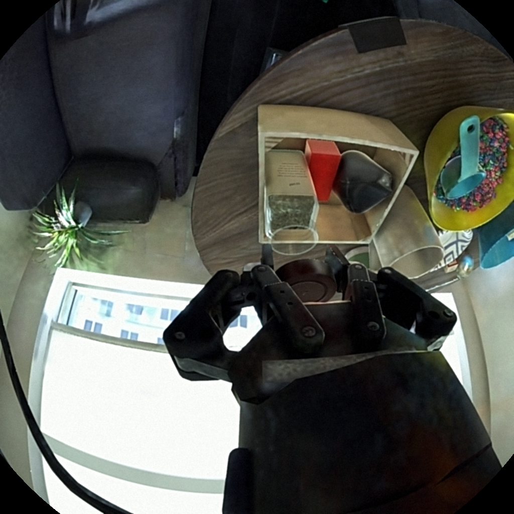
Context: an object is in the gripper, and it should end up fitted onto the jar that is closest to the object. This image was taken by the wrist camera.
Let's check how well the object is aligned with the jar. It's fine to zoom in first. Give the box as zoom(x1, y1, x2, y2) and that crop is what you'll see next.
zoom(230, 210, 360, 340)
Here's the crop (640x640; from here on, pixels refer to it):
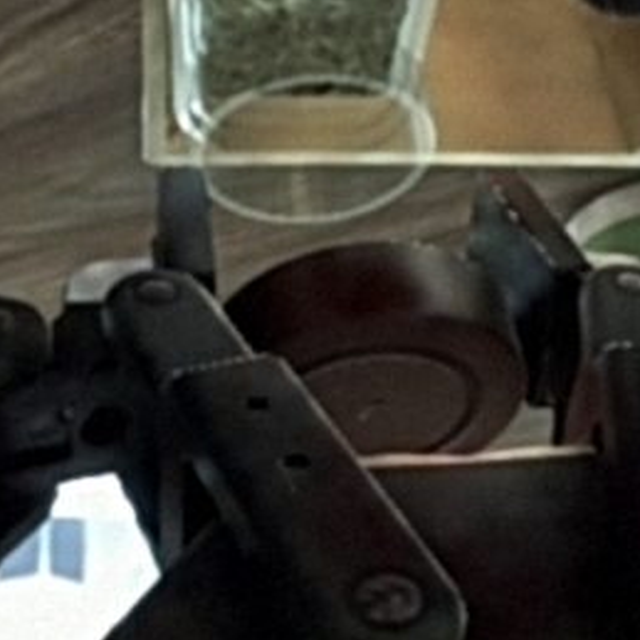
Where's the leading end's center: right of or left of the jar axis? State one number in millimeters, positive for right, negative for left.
+3
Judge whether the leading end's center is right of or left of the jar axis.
Right
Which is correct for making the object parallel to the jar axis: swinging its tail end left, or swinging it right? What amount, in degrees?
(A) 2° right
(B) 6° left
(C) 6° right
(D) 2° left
D
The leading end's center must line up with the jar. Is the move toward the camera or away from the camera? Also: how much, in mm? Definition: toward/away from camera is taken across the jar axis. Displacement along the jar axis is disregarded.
4 mm toward
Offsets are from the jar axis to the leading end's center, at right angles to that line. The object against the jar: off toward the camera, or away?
away
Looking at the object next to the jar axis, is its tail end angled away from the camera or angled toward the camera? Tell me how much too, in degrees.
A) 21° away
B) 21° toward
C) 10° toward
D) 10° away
C
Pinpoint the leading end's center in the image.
(358, 343)
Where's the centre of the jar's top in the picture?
(313, 155)
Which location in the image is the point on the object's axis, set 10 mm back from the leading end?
(367, 401)
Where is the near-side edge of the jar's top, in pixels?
(301, 74)
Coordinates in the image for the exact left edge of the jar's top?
(190, 170)
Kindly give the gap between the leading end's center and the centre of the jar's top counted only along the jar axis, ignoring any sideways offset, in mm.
31
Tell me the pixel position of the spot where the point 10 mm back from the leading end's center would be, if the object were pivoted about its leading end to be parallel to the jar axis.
(365, 407)
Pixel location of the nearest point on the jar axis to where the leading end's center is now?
(333, 332)
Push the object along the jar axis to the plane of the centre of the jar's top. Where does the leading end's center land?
(337, 168)
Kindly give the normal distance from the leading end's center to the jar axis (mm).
6
